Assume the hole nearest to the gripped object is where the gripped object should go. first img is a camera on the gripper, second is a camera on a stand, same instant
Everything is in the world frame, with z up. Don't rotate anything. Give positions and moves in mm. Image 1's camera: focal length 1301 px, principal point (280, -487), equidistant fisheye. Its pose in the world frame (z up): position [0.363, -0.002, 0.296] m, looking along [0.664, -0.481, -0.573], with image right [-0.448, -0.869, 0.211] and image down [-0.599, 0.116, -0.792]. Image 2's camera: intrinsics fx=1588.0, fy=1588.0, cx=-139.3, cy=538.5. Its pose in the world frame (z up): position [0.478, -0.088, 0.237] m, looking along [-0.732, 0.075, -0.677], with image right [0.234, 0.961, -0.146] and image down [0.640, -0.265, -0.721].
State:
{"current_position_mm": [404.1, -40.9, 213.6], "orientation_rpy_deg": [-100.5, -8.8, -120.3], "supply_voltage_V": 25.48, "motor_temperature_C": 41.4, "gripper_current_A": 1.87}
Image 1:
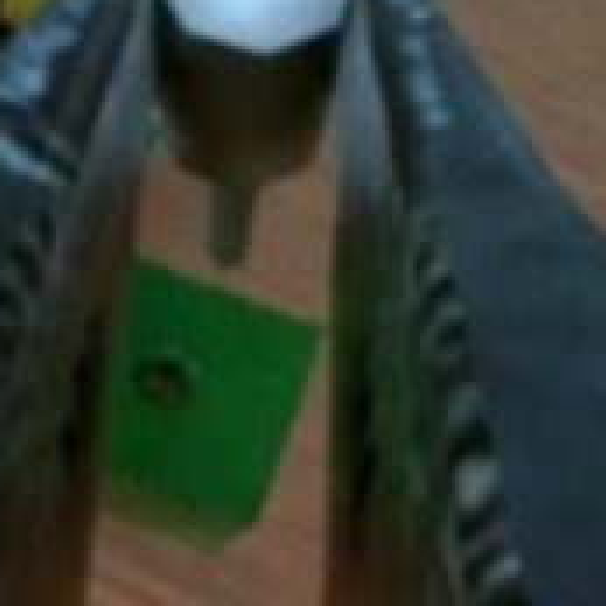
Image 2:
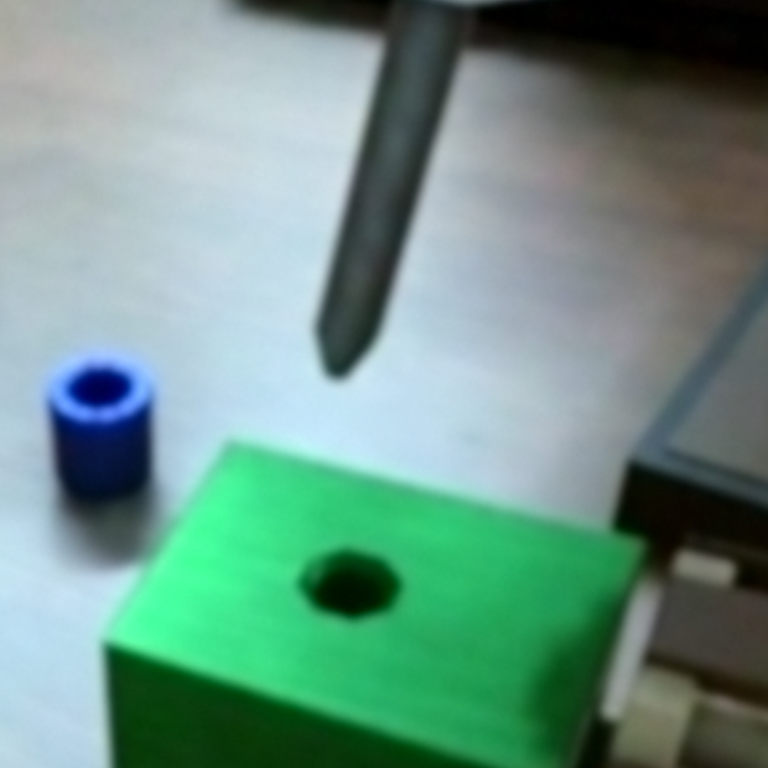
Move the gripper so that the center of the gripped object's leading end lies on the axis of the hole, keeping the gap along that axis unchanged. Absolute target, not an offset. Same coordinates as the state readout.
[400.0, -36.2, 213.6]
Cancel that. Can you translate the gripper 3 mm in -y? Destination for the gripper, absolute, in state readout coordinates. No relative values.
[404.1, -43.9, 213.6]
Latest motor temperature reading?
41.4 C
